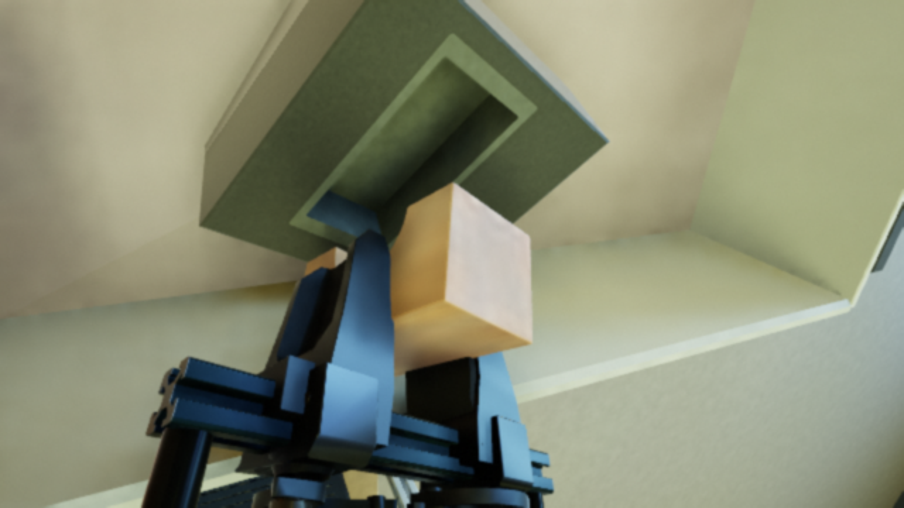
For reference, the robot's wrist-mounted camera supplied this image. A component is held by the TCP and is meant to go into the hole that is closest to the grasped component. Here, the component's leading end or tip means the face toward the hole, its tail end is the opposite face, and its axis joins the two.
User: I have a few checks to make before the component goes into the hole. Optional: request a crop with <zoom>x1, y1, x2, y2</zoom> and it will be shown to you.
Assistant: <zoom>200, 10, 660, 470</zoom>
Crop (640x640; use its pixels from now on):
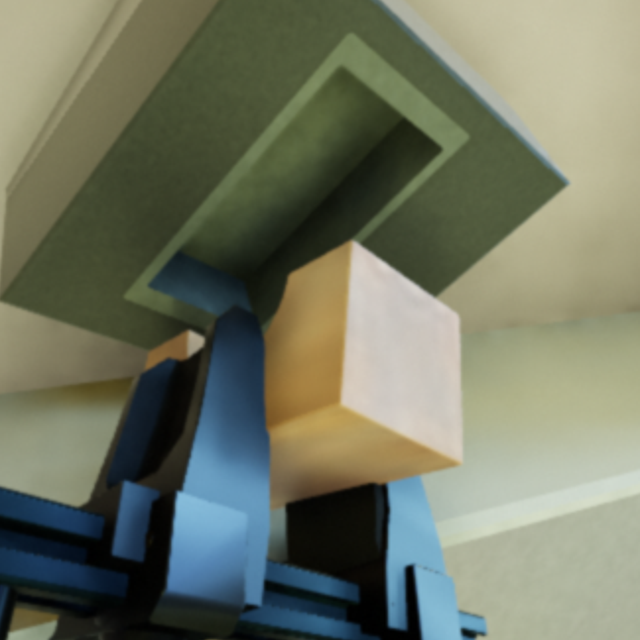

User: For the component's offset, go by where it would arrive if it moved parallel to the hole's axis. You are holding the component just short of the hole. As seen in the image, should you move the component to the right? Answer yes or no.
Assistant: Yes

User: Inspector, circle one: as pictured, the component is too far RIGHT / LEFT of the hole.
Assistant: Left

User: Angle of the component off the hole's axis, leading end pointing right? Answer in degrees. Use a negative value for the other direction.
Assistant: 20

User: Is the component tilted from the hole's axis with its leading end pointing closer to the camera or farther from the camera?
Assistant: closer

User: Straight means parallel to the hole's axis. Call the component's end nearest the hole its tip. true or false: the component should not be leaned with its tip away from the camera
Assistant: false

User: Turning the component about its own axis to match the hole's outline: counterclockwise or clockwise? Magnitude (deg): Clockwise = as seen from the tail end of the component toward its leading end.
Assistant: 1° counterclockwise

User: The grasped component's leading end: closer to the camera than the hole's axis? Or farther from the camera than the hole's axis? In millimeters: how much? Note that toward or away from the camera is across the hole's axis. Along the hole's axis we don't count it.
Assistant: 10 mm farther

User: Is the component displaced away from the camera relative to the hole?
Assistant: Yes

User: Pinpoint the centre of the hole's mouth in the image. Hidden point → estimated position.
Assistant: (291, 219)

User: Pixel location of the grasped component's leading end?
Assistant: (293, 333)

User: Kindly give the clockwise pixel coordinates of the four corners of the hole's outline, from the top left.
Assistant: (340, 63), (444, 149), (256, 331), (146, 286)

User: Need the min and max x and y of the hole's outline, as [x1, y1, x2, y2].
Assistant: [146, 63, 444, 331]

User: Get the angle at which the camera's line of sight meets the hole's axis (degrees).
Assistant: 41

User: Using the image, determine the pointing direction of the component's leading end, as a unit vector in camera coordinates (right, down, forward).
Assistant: [0.06, -0.86, 0.50]

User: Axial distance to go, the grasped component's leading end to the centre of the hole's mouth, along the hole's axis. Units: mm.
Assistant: 22 mm

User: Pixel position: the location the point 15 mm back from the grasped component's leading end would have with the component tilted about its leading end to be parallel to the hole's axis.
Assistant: (309, 392)

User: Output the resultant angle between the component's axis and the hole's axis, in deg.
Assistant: 21
